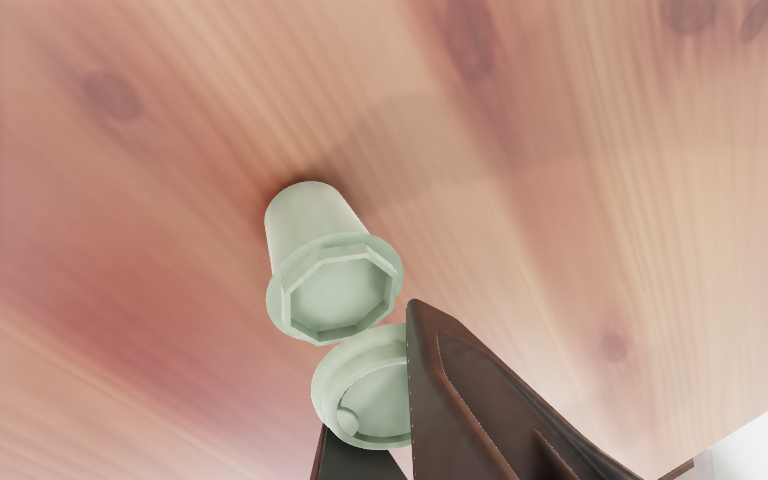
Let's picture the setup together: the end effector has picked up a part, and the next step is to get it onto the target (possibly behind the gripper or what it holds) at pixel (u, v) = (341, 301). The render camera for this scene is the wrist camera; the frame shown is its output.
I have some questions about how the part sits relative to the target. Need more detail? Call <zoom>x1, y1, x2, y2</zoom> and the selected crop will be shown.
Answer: <zoom>260, 150, 590, 480</zoom>
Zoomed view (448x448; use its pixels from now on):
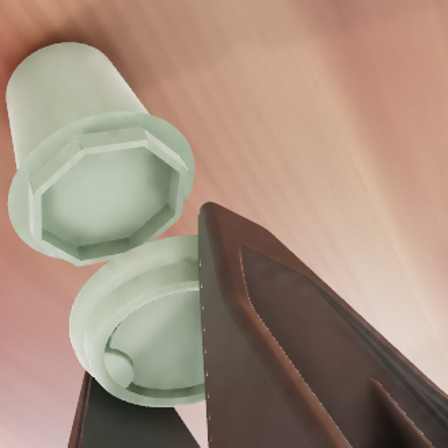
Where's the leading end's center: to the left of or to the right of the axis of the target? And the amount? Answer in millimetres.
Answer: Right, 3.1 mm
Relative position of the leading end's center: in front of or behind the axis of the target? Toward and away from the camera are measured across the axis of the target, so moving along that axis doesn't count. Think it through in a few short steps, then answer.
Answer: Leading end at (177, 313), target at (111, 206)
Gap along the axis ≈ 22.1 mm
Pushed straight on, it lands at (137, 224)
Its miss has a component of 27.4 px away from the viewer
Scale that way ≈ 3.77 px/mm
Offset = 27.4 / 3.77 = 7.3 mm
Answer: Behind
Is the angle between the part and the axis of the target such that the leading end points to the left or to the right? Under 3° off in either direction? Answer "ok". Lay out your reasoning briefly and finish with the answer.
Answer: Leading end at (177, 313)
10 mm back along its center line: (189, 362)
If it were straight, that would be at (199, 361)
The difference has a component of 9.5 px to the left
At about 6.41 px/mm, that's 9.5 / 6.41 = 1.5 mm
Its back end leans asin(1.5 / 10) = 9° that way, so its leading end points to the right
Answer: Right
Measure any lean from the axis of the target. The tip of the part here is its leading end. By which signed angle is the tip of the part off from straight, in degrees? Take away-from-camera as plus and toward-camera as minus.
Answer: +4°
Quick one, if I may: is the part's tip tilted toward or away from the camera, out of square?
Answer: Away
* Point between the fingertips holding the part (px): (178, 295)
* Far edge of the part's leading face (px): (202, 375)
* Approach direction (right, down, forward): [-0.33, -0.58, 0.75]
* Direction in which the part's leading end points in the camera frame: [-0.17, -0.58, 0.80]
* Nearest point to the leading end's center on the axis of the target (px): (149, 296)
